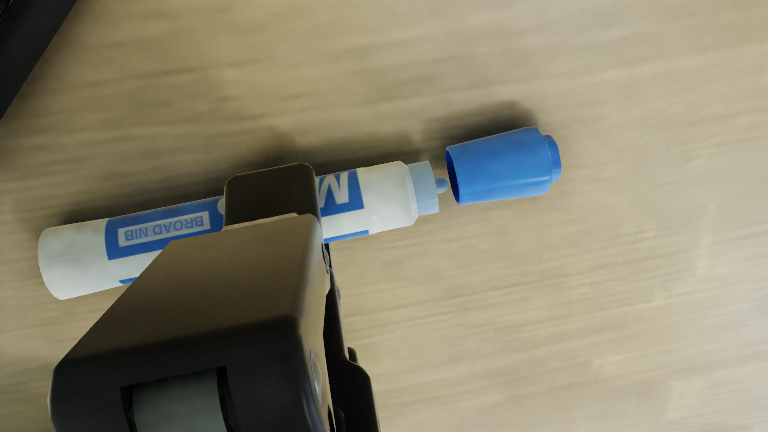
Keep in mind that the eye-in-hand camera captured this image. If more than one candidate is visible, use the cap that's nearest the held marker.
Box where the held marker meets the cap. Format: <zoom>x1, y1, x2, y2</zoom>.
<zoom>310, 110, 480, 280</zoom>
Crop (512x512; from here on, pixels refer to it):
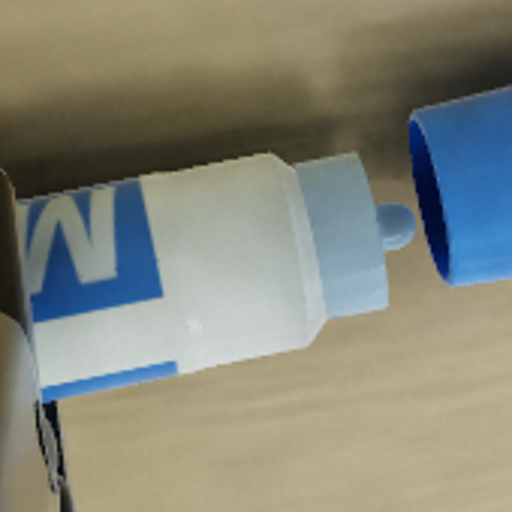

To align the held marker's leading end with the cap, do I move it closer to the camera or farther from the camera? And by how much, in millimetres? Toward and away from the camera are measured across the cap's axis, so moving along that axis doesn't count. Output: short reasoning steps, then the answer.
Leading end at (416, 220), cap at (429, 199)
Gap along the axis ≈ 1.5 mm
Pushed straight in, it lands at (433, 217)
Its miss has a component of 0.1 px closer to the camera
Scale that way ≈ 1.73 px/mm
Offset = 0.1 / 1.73 = 0.1 mm
Answer: farther, 0.1 mm

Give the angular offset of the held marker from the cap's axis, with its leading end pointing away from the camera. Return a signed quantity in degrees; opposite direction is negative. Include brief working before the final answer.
If it were straight, the held marker would be seen about 82° from end-on
It's seen about 82° from end-on
Its rear end leans 82 - 82 = 0°
Answer: 0

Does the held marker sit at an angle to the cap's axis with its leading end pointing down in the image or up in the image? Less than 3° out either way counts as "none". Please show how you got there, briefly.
Leading end at (416, 220)
20 mm back along its center line: (188, 266)
If it were straight, that would be at (188, 267)
The difference has a component of 1.4 px up in the image
At about 11.67 px/mm, that's 1.4 / 11.67 = 0.1 mm
Its rear end leans asin(0.1 / 20) = 0° that way
Answer: none
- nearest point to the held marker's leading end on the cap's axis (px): (412, 203)
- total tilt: 0°
